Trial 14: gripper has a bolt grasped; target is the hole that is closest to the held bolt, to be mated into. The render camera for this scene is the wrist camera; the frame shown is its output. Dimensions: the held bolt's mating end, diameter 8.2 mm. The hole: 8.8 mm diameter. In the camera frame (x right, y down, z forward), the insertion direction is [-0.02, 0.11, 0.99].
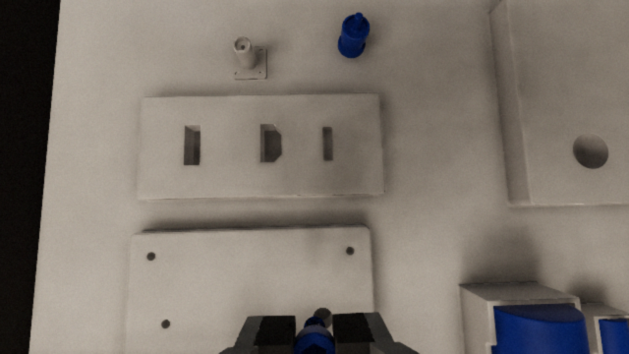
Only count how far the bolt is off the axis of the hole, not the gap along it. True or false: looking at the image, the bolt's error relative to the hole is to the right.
False

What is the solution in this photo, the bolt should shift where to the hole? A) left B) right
B

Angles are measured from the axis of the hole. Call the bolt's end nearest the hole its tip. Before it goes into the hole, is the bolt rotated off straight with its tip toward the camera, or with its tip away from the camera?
It's rotated with its tip away from the camera.

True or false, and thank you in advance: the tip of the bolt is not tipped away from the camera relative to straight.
False

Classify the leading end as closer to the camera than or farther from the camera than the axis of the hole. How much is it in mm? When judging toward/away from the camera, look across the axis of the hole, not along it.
4 mm closer

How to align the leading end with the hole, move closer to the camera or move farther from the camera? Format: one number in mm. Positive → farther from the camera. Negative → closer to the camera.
4
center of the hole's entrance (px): (322, 318)
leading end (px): (314, 327)
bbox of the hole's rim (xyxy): [313, 307, 332, 328]
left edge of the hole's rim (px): (313, 319)
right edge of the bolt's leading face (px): (325, 326)
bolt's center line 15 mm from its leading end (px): (314, 342)
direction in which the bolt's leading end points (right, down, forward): [0.00, 0.27, 0.96]
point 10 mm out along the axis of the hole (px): (324, 329)
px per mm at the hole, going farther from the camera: 2.4
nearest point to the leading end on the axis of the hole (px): (325, 339)
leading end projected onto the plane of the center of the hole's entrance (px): (313, 308)
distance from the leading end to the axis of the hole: 6 mm
